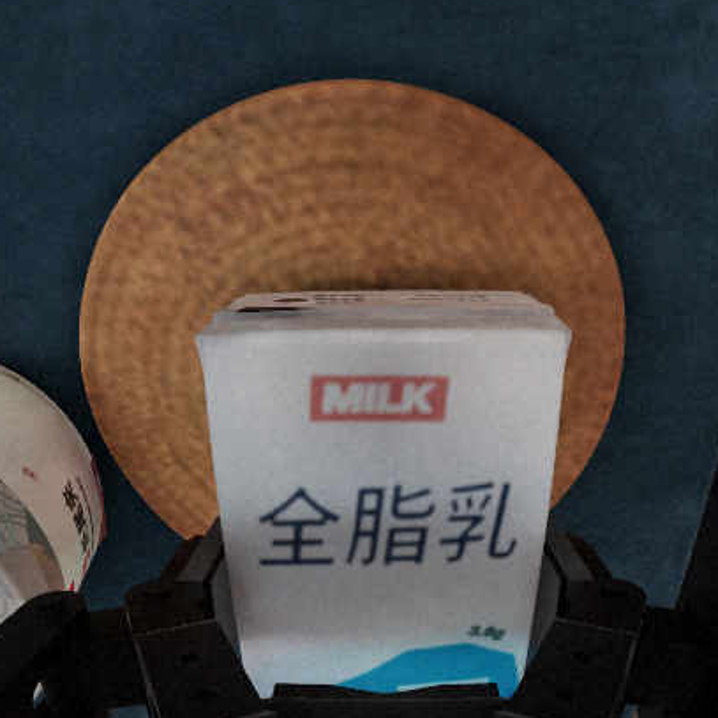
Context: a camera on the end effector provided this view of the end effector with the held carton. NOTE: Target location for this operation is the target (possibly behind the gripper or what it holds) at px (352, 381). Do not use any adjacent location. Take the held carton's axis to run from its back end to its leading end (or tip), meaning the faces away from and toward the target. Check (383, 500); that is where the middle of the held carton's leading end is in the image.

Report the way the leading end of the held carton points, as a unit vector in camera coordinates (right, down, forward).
[0.03, -0.44, 0.90]
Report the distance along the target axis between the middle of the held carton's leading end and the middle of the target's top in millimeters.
25 mm
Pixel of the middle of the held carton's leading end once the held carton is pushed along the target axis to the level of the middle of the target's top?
(380, 449)
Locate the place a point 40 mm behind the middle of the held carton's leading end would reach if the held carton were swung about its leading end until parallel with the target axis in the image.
(391, 614)
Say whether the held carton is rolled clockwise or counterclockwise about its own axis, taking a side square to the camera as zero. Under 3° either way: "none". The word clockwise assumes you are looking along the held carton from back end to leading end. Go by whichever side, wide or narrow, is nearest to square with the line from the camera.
none
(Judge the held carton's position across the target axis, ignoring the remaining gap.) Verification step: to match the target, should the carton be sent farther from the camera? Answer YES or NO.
NO
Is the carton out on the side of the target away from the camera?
Yes
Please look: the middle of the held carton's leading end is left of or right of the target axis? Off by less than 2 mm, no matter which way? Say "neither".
Right
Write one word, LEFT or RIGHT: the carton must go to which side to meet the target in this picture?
LEFT
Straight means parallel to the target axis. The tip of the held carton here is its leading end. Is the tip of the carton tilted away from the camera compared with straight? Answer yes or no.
yes
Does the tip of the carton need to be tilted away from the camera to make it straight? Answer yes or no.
no
